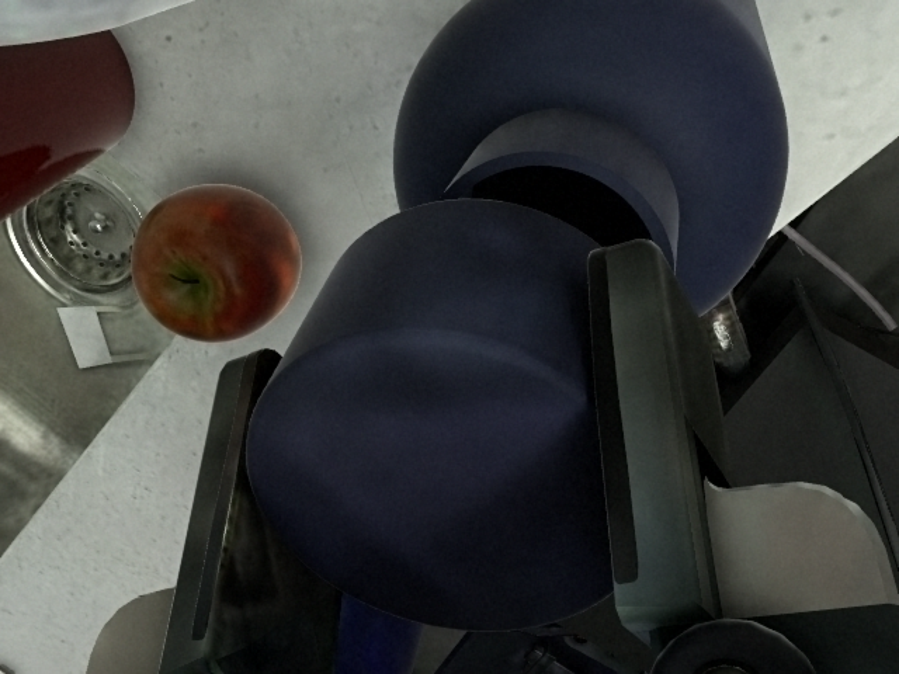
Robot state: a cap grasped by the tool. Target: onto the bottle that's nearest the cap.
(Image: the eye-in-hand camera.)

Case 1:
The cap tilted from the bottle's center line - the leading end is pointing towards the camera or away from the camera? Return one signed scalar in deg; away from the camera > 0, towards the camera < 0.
-4

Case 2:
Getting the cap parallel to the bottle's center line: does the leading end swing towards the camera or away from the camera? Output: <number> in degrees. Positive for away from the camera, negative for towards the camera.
4

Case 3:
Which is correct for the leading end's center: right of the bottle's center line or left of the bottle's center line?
left

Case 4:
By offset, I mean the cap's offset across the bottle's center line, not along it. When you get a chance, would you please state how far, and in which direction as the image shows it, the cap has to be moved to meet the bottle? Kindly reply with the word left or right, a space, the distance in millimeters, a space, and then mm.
right 3.7 mm

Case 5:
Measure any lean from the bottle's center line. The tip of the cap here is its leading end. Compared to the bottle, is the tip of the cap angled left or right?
Left.

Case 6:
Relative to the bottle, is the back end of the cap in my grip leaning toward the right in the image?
Yes

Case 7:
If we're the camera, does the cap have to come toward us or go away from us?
toward us

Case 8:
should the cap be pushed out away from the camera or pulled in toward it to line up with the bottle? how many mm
pulled in toward the camera, 3.0 mm
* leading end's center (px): x=483, y=347
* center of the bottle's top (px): x=542, y=275
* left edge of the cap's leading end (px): x=324, y=292
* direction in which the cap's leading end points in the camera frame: [0.19, -0.58, 0.80]
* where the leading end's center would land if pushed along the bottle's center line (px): x=511, y=283
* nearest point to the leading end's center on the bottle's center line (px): x=519, y=339
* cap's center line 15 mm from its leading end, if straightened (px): x=454, y=413
